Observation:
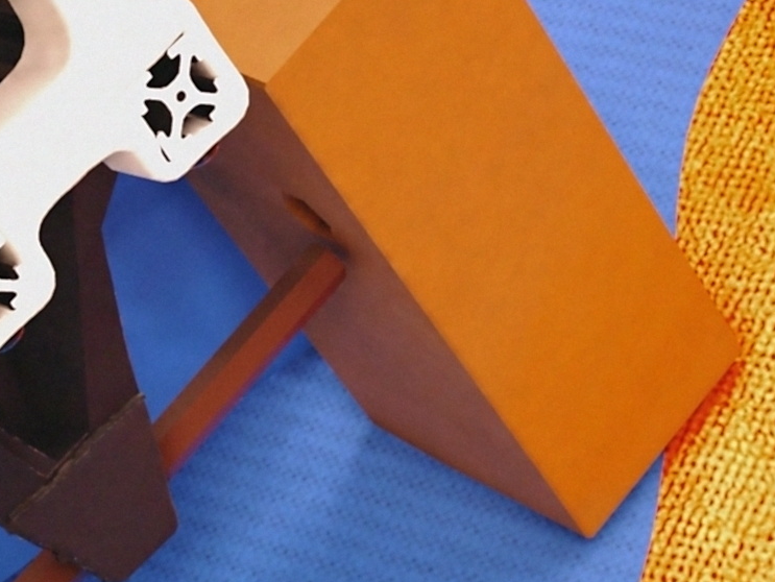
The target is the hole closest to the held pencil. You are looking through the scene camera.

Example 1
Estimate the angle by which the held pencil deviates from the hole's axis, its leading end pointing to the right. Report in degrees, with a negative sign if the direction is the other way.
0

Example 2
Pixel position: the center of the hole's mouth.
[307, 216]

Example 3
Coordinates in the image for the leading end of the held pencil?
[330, 258]

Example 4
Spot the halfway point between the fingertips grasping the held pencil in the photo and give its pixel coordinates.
[98, 538]

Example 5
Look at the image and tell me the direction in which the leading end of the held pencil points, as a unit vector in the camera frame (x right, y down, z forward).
[0.62, -0.72, 0.31]

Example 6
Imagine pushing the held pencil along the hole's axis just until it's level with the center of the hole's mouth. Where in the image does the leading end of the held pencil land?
[340, 246]
